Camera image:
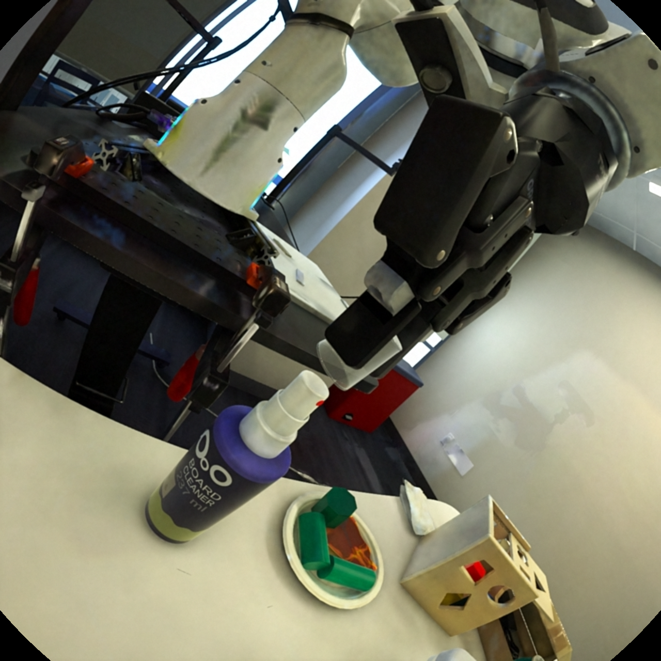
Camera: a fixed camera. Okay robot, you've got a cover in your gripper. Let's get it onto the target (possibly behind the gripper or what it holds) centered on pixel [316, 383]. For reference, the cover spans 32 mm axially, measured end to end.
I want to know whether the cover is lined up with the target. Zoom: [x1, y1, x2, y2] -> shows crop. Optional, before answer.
[290, 330, 400, 440]
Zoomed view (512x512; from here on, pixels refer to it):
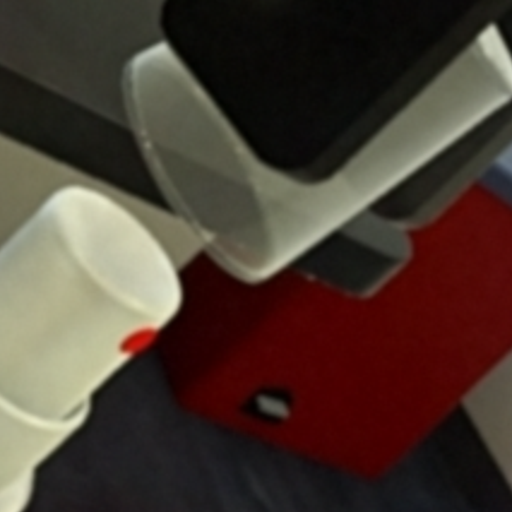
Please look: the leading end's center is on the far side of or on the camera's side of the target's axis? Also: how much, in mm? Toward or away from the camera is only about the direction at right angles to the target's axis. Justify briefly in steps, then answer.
Leading end at (200, 167), target at (121, 247)
Gap along the axis ≈ 13.1 mm
Pushed straight on, it lands at (114, 250)
Its miss has a component of 7.2 px towards the camera
Scale that way ≈ 3.9 px/mm
Offset = 7.2 / 3.9 = 1.8 mm
=> Camera's side, 1.8 mm
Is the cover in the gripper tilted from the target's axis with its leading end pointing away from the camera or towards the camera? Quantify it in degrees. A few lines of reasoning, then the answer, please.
If it were straight, the cover would be seen about 71° from end-on
It's seen about 71° from end-on
Its tail end leans 71 - 71 = 0°
=> 0°
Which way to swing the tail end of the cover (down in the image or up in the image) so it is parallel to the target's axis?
Up
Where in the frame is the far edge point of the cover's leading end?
(228, 140)
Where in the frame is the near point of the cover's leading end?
(166, 200)
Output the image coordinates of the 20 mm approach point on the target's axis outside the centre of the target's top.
(252, 119)
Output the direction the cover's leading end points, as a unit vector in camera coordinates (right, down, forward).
[-0.82, 0.51, 0.27]
